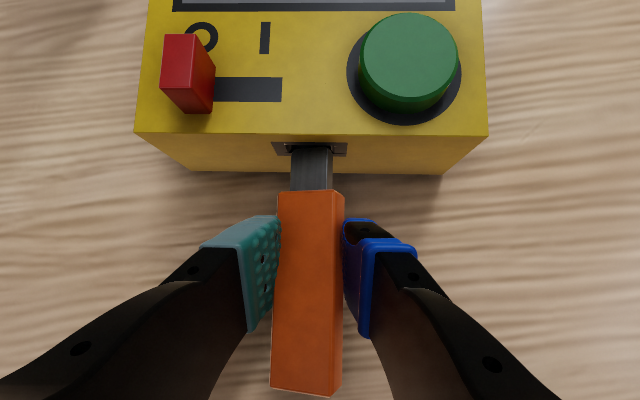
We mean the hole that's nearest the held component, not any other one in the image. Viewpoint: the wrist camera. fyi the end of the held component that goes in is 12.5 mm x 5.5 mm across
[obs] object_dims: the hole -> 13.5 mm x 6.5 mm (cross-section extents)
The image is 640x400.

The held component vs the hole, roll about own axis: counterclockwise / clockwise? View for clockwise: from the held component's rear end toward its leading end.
counterclockwise
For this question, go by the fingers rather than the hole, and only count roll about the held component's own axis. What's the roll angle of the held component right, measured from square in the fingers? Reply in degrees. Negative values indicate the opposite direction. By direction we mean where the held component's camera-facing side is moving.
-18.3
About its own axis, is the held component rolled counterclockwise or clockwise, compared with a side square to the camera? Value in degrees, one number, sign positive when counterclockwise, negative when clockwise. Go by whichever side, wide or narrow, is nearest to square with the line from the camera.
22.4
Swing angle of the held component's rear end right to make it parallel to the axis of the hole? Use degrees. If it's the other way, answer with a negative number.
0.0
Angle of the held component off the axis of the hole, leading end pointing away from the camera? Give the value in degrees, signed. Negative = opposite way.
-0.7
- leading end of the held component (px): (312, 149)
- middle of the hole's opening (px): (310, 149)
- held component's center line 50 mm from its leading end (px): (307, 310)
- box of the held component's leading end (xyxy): [290, 145, 333, 153]
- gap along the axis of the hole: 1 mm
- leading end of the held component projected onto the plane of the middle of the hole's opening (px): (312, 147)
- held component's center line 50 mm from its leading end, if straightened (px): (307, 310)
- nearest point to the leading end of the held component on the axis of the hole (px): (310, 151)
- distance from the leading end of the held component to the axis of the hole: 3 mm
